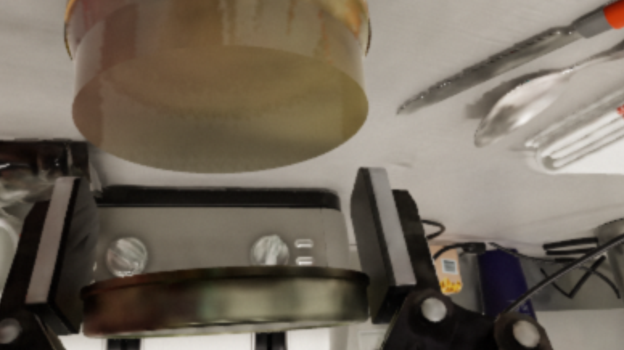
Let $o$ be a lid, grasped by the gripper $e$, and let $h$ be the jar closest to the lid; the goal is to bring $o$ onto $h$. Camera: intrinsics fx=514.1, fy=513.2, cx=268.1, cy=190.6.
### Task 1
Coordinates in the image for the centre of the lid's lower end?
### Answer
(228, 287)
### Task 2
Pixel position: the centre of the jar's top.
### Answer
(224, 126)
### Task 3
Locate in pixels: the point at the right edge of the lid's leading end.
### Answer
(364, 280)
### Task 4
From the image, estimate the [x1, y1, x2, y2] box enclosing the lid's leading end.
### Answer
[80, 264, 368, 301]
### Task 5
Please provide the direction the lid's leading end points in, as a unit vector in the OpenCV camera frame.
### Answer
[-0.06, -0.96, 0.29]
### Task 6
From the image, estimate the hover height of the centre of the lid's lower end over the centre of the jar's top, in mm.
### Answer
34 mm
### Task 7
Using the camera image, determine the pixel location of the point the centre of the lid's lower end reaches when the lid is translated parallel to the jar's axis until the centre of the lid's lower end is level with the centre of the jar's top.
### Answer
(224, 168)
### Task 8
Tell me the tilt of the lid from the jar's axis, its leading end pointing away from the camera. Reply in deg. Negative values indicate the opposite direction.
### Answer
-0.5
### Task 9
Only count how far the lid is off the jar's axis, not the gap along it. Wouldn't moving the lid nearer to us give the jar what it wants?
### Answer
Yes
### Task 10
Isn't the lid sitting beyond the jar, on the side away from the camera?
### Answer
Yes
